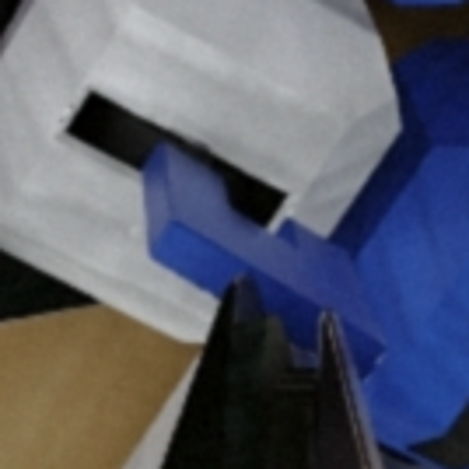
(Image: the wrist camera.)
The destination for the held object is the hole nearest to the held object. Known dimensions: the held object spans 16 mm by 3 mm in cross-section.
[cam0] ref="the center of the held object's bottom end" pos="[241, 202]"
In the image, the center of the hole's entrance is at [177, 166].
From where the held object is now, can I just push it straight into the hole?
Not yet. Tilt the held object's rear end 8.4° farther from the camera, pivoting on its leading end. Shift the held object 4.2 mm left and 3.2 mm closer to the camera. Then slide it straight in.
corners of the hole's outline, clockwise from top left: [90, 91], [289, 196], [261, 238], [64, 135]
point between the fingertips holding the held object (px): [290, 279]
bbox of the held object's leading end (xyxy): [146, 137, 336, 266]
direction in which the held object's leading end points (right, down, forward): [-0.01, -0.20, 0.98]
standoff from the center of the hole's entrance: 1.1 mm
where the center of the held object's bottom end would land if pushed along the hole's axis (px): [240, 195]
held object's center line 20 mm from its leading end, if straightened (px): [268, 334]
